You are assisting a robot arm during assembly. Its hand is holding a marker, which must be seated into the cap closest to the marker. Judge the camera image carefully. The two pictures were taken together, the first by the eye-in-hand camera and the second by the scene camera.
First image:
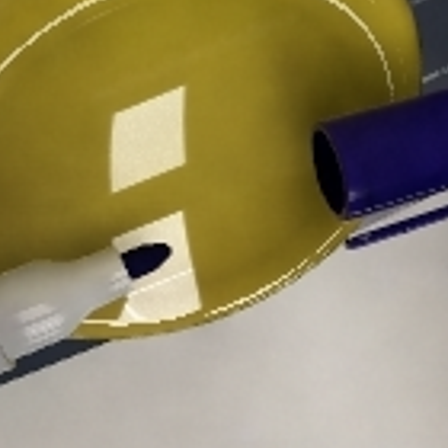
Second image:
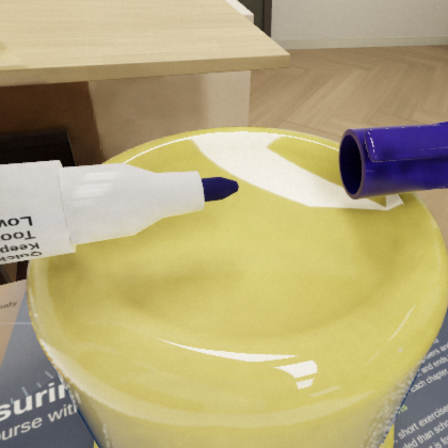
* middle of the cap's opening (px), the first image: x=328, y=172
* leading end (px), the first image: x=171, y=247
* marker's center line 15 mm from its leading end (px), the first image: x=78, y=287
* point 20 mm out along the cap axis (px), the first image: x=200, y=206
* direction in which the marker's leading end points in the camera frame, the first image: [0.92, -0.38, 0.10]
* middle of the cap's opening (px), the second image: x=350, y=164
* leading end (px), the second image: x=239, y=185
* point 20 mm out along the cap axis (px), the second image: x=260, y=173
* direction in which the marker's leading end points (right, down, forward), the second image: [0.88, -0.14, 0.45]
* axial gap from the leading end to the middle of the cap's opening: 25.3 mm
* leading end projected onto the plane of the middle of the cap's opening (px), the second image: x=360, y=173
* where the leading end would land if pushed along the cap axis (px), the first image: x=331, y=204
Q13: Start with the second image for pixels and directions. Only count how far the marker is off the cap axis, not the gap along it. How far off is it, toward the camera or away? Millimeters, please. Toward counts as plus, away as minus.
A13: +5.5 mm
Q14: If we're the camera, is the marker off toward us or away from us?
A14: toward us
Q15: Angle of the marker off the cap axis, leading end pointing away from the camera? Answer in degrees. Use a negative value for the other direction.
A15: 10
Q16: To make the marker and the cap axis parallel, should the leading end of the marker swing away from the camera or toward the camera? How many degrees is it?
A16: 10 degrees toward
